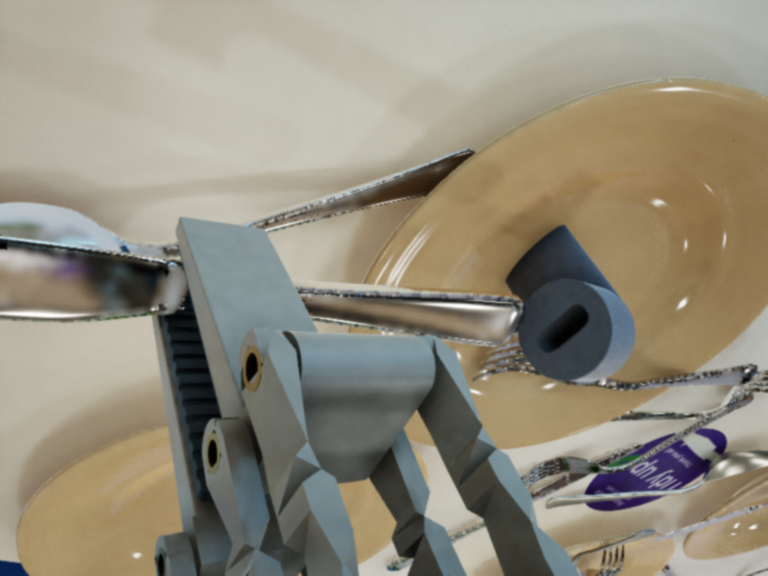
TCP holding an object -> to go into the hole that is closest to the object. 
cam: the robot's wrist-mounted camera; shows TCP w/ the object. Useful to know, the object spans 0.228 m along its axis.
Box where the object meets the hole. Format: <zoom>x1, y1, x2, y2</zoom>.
<zoom>300, 170, 650, 520</zoom>
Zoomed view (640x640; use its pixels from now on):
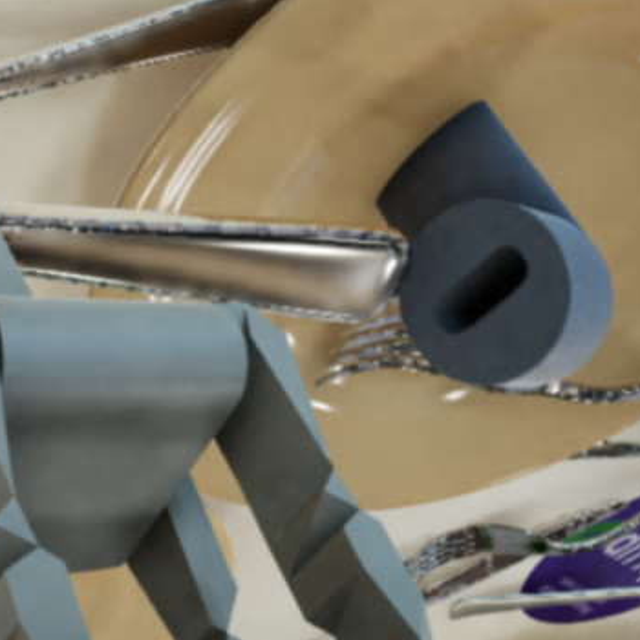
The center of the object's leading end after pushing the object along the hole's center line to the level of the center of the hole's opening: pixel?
[472, 289]
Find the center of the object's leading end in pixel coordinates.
[399, 278]
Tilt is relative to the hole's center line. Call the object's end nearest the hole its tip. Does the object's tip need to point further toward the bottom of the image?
Yes
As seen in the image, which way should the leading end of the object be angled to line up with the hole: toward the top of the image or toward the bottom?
bottom
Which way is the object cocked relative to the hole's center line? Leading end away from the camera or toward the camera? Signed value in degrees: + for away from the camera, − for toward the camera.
-12.1
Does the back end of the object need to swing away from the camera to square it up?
No
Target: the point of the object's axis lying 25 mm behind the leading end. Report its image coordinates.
[297, 268]
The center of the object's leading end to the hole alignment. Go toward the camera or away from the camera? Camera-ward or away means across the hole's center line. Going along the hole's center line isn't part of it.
Toward
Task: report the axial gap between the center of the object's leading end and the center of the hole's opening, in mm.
28.1
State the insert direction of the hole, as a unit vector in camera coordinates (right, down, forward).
[0.69, 0.12, 0.72]
